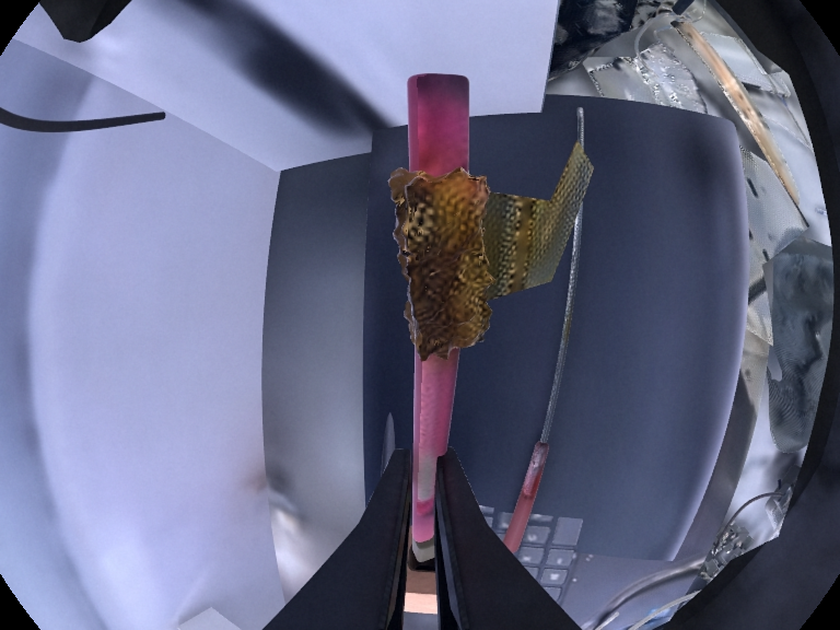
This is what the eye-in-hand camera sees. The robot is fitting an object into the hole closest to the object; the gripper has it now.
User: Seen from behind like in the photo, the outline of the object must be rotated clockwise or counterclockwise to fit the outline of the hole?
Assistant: clockwise
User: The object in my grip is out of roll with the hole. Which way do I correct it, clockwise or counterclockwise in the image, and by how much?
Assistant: Clockwise, by 27.4°.
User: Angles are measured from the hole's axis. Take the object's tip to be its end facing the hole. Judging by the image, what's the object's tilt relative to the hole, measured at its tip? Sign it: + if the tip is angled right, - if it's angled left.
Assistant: -2.7°
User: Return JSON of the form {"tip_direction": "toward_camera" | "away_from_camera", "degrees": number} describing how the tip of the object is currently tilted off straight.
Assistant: {"tip_direction": "away_from_camera", "degrees": 4.8}
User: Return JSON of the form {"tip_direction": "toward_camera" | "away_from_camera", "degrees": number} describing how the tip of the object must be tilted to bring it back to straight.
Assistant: {"tip_direction": "toward_camera", "degrees": 4.8}
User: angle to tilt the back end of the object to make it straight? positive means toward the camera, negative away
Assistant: -4.8°
